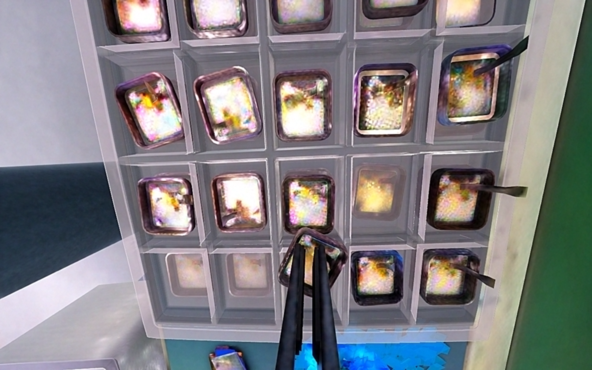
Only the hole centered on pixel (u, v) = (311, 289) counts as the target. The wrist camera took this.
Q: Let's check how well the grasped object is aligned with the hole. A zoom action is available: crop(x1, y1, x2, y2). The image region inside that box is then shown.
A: crop(160, 100, 430, 370)
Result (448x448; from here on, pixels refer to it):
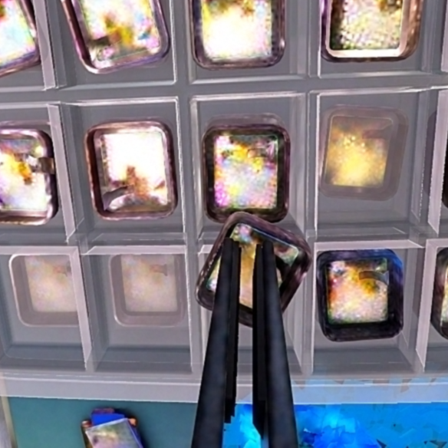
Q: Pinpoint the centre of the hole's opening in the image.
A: (251, 315)
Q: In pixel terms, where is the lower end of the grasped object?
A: (251, 265)
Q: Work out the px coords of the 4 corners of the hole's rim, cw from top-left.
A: (196, 251), (305, 251), (302, 374), (202, 373)
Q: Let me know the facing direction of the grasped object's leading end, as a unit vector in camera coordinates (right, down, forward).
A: [0.06, -0.19, 0.98]
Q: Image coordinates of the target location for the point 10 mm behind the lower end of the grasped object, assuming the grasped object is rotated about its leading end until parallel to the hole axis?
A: (252, 279)
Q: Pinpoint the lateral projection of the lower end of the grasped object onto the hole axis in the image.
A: (251, 319)
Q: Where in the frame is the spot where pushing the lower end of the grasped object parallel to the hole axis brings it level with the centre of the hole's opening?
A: (251, 262)
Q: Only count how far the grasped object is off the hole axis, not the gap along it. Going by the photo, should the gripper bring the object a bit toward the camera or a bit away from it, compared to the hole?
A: A bit away from the camera, 27.9 mm.
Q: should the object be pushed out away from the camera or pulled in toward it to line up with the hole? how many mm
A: pushed out away from the camera, 27.9 mm
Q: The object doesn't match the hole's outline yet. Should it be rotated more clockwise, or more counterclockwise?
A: It should be rotated more counterclockwise.
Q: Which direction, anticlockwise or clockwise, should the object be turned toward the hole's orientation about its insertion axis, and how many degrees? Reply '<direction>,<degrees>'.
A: anticlockwise,26
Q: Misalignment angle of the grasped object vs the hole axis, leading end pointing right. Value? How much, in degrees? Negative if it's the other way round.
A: 1
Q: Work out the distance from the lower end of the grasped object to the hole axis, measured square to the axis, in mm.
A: 27.9 mm
